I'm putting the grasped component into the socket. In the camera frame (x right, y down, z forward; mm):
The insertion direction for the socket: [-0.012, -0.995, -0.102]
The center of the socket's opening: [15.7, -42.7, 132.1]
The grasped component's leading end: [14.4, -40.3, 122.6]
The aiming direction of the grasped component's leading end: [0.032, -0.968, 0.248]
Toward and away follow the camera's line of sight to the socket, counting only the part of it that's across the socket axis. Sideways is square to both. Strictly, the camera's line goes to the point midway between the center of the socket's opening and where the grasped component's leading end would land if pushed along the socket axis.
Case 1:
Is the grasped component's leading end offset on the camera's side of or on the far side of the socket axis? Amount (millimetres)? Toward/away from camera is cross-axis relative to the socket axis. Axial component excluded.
Camera's side, 9.7 mm
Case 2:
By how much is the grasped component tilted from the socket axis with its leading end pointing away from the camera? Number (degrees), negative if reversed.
20.4
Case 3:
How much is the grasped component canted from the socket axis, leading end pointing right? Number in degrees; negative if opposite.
0.1
